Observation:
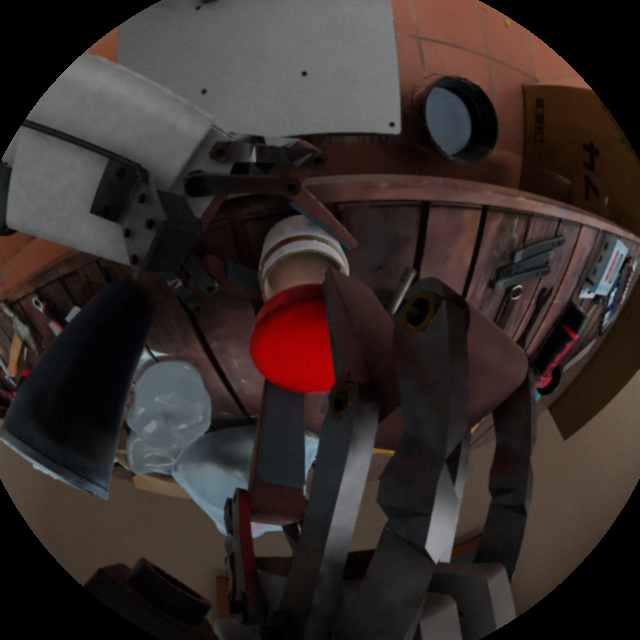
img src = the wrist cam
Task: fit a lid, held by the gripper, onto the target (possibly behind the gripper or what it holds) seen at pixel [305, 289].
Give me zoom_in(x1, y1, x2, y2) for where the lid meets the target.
zoom_in(240, 190, 450, 400)
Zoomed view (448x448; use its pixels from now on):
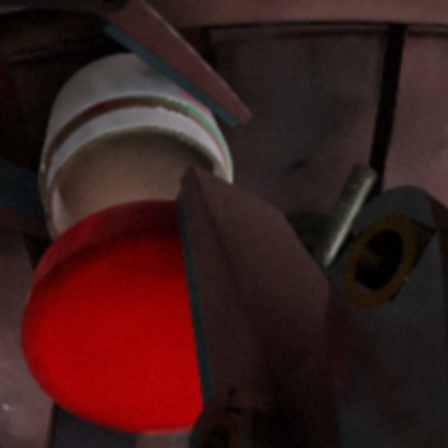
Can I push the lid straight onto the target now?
No. Tilt the lid's tail end 2.5° right and 6.2° away from the camera, pivoting on its leading end. Move the lid 0.0044 m toward the camera. Then guide it straight on.
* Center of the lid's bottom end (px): (154, 312)
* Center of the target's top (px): (140, 212)
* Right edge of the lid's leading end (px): (277, 297)
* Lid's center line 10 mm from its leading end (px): (156, 341)
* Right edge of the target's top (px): (233, 200)
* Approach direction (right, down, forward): [-0.12, -0.64, 0.76]
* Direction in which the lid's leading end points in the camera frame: [-0.07, -0.56, 0.83]
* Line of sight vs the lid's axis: 37.9°
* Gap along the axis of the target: 0.0342 m
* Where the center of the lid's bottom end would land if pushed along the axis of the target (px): (142, 225)
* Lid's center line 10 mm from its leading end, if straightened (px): (158, 344)
